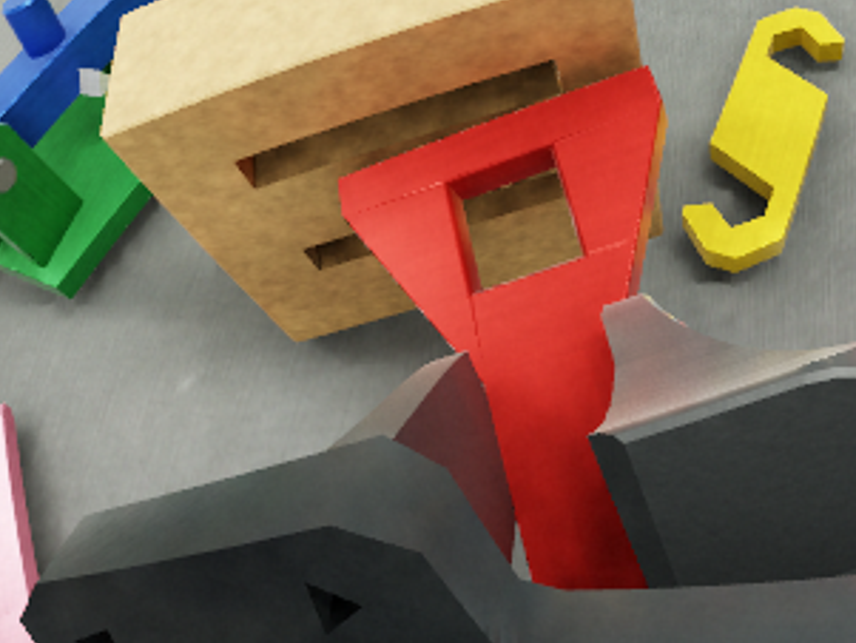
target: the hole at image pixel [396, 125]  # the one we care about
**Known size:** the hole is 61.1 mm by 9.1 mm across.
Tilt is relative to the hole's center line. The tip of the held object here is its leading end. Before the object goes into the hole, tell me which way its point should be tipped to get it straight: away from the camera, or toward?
Away

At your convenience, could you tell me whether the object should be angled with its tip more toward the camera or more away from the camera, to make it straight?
Away

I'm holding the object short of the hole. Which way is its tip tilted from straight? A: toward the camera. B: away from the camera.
A

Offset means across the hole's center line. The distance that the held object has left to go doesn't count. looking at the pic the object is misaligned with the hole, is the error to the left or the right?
to the right

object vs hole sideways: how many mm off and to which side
17.1 mm, right

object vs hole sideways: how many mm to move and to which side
17.1 mm, left

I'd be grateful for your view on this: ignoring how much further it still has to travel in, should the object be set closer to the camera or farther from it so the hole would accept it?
closer

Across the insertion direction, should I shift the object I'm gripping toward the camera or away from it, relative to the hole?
I should shift it toward the camera.

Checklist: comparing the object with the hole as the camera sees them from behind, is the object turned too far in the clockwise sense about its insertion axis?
No

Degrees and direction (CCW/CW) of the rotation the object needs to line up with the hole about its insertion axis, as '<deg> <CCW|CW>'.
6 CW

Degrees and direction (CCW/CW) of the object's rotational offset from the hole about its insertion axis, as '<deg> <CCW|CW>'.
6 CCW
